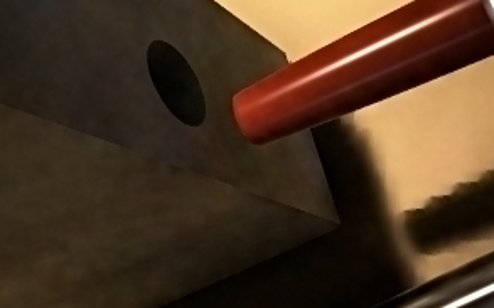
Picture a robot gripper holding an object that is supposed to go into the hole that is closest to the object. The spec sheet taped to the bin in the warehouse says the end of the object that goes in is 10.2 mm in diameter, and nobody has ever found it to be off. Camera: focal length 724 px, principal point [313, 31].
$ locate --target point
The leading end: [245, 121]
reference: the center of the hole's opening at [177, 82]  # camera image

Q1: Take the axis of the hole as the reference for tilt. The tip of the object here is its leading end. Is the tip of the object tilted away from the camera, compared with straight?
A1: No
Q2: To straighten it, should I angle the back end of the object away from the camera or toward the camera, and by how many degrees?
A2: Toward the camera, 2 degrees
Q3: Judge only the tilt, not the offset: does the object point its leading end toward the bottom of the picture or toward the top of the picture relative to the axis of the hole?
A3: up
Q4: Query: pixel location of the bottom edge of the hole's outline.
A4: [199, 125]
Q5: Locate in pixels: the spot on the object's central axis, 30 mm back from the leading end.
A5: [453, 26]
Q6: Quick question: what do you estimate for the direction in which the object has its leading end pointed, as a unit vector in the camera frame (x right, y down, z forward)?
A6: [-0.88, 0.42, 0.21]
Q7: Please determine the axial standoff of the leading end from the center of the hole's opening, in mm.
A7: 6 mm
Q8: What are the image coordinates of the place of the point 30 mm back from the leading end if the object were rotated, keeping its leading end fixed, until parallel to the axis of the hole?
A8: [449, 18]
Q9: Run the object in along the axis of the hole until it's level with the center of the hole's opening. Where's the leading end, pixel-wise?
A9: [208, 140]
